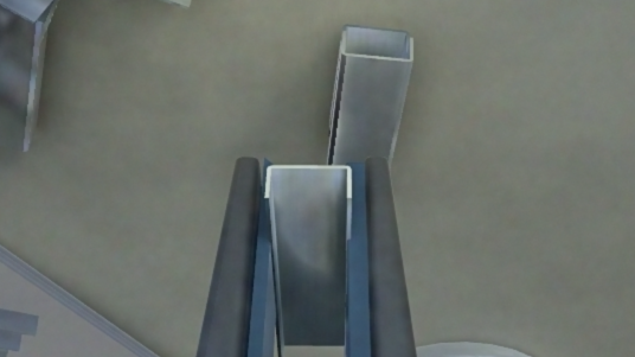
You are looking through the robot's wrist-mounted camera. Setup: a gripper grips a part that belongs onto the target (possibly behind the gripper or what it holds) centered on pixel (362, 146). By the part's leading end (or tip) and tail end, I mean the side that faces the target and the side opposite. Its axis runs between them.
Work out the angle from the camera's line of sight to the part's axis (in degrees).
55
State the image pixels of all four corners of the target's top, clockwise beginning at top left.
(339, 54), (414, 61), (380, 221), (320, 215)
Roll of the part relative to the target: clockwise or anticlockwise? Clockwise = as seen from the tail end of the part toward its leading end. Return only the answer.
anticlockwise
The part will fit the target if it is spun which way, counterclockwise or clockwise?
clockwise
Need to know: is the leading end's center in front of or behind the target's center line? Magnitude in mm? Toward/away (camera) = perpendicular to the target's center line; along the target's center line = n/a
1.6 mm in front
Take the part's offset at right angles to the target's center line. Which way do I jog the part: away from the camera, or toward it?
away
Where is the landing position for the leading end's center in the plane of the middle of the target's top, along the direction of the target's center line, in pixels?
(322, 139)
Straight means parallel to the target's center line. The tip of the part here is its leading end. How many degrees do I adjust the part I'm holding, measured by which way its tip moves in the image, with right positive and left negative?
3°
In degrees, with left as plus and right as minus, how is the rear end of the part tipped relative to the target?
-3°
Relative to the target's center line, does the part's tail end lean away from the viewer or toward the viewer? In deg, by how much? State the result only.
4° toward
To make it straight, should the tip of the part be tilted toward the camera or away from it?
The tip should be tilted 4° toward the camera.
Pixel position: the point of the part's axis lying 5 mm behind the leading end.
(311, 289)
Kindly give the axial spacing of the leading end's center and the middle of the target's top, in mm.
27.7
